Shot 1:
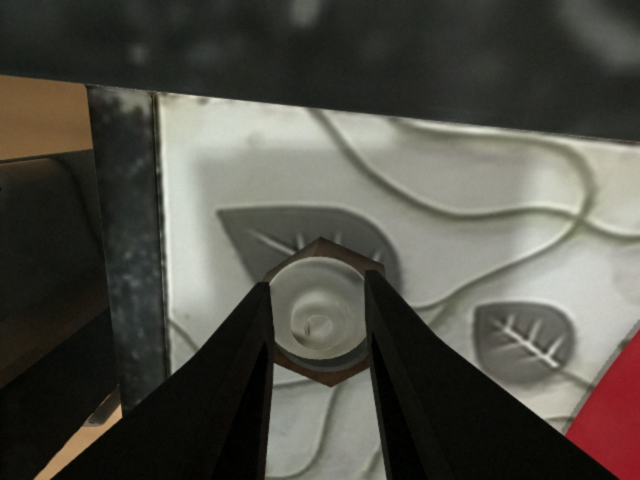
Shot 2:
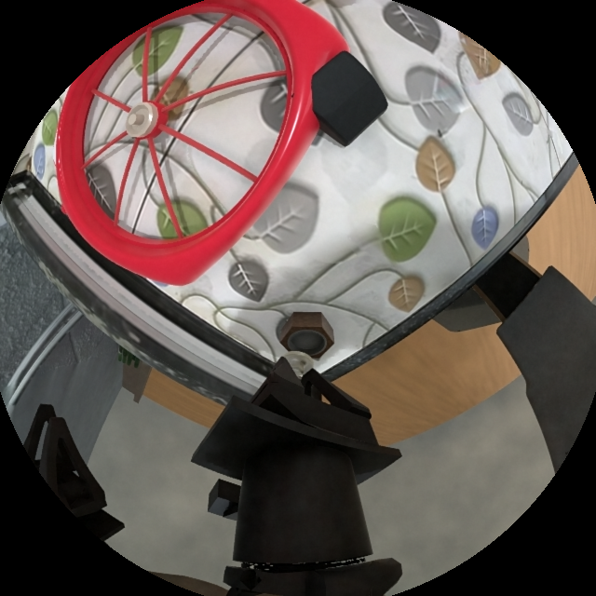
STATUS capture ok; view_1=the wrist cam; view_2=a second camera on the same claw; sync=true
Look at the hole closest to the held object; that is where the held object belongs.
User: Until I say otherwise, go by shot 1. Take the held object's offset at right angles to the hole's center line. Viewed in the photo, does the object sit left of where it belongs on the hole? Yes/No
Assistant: Yes
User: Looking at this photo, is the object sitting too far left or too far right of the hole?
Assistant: It's sitting too far left.
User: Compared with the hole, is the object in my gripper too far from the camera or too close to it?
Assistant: It's too close to the camera.
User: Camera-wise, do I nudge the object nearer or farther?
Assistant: farther
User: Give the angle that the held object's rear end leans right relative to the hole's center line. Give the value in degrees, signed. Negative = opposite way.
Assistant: 5.6
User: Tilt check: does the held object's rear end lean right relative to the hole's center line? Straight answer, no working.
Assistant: yes
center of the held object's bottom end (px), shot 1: (318, 305)
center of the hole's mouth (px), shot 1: (322, 326)
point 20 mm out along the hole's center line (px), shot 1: (315, 367)
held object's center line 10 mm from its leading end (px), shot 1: (318, 325)
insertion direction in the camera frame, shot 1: [0.11, -0.33, 0.94]
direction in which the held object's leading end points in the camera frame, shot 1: [0.01, -0.32, 0.95]
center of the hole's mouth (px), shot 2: (307, 343)
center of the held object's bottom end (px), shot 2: (297, 361)
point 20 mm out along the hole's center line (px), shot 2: (306, 361)
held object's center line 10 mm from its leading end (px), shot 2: (295, 370)
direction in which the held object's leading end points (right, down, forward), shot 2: [0.14, -0.54, 0.83]
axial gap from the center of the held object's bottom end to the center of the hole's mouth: 11.8 mm
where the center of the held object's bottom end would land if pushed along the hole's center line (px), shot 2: (297, 351)
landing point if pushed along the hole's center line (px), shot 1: (322, 286)
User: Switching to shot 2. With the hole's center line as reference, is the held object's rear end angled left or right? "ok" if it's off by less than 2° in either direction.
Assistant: left
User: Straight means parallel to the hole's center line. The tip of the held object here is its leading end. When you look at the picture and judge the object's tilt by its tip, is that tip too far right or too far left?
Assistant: The tip is too far right.
